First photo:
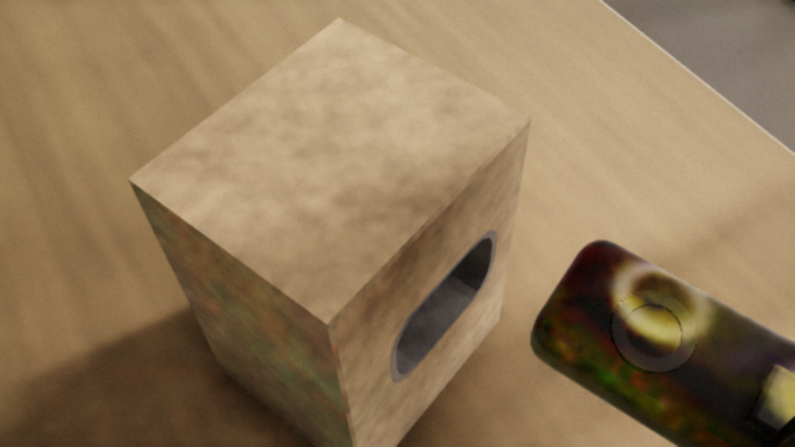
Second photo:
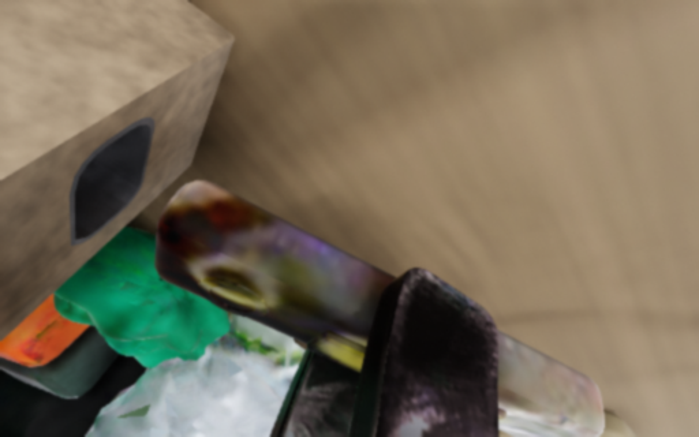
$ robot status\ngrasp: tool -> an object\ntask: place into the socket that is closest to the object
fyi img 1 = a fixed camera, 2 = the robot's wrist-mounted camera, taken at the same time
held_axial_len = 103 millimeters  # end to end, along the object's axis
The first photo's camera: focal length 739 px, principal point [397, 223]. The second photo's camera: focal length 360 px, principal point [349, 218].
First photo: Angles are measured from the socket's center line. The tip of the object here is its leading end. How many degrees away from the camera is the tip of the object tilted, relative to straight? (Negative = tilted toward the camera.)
-6°
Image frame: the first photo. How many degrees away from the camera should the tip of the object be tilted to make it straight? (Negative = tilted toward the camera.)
6°
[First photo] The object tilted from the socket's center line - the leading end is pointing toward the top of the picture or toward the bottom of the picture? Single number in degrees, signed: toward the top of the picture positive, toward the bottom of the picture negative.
-1
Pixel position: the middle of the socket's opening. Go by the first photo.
[446, 305]
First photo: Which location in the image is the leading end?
[556, 288]
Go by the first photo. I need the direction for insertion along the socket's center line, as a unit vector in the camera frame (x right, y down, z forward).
[-0.78, -0.49, 0.40]
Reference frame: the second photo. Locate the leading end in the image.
[166, 223]
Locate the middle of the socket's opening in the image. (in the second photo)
[113, 184]
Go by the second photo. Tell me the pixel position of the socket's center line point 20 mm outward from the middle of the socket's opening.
[193, 234]
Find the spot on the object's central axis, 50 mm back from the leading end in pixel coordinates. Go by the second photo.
[384, 328]
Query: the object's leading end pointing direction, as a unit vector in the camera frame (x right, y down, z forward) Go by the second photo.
[-0.86, -0.46, -0.20]
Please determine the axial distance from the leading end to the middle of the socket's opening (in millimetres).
16.5 mm
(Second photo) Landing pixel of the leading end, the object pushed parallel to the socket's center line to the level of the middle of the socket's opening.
[85, 173]
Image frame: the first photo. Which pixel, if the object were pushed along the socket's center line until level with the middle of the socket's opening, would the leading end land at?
[482, 244]
